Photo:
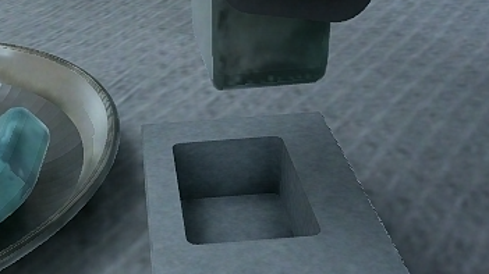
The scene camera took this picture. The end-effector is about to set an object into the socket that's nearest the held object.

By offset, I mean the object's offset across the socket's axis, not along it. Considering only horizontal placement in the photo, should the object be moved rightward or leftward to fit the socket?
It should be moved leftward.

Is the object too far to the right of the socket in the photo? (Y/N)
Y
